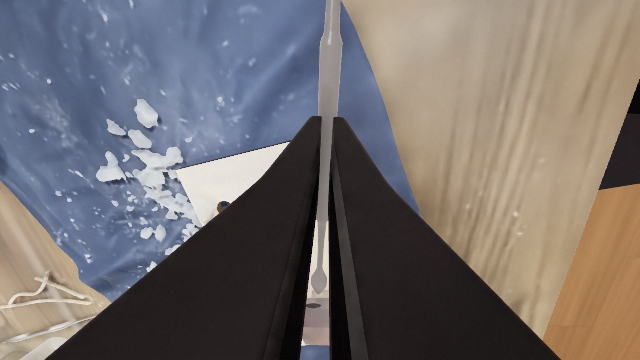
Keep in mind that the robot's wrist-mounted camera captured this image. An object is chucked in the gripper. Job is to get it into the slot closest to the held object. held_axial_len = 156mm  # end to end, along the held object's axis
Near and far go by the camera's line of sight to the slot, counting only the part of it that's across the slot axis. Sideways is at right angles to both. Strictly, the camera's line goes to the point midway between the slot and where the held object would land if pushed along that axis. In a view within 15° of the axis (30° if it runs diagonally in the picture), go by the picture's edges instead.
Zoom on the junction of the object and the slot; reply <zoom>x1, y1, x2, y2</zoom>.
<zoom>270, 230, 370, 330</zoom>
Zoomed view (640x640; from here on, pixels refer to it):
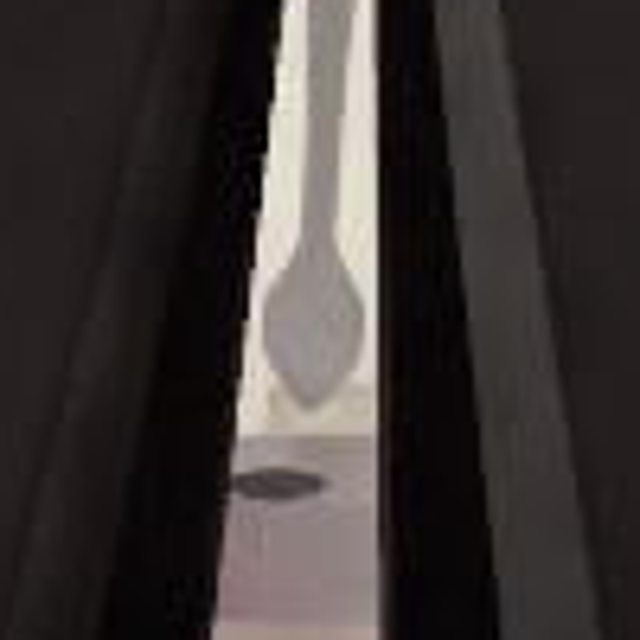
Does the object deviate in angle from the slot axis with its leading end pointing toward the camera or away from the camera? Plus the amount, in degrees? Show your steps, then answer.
Leading end at (309, 413)
30 mm back along its center line: (322, 148)
If it were straight, that would be at (238, 209)
The difference has a component of 27.8 px away from the camera
At about 13.77 px/mm, that's 27.8 / 13.77 = 2.0 mm
Its rear end leans asin(2.0 / 30) = 4° that way, so its leading end points toward the camera
=> 4 degrees toward
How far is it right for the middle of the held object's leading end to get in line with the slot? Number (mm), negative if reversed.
-4.3
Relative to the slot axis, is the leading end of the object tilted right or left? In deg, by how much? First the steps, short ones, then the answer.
Leading end at (309, 413)
30 mm back along its center line: (322, 148)
If it were straight, that would be at (238, 209)
The difference has a component of 102.1 px right
At about 15.69 px/mm, that's 102.1 / 15.69 = 6.5 mm
Its rear end leans asin(6.5 / 30) = 13° that way, so its leading end points left
=> 13 degrees left
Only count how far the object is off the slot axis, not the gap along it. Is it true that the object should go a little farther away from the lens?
No
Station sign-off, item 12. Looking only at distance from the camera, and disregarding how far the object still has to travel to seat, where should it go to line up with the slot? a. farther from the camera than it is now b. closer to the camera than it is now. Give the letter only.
b
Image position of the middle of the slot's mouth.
(274, 484)
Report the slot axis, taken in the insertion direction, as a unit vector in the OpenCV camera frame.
[0.14, 0.75, 0.64]
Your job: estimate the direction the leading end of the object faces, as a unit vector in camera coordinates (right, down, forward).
[-0.03, 0.85, 0.53]
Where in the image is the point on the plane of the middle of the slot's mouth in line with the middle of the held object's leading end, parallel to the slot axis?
(315, 430)
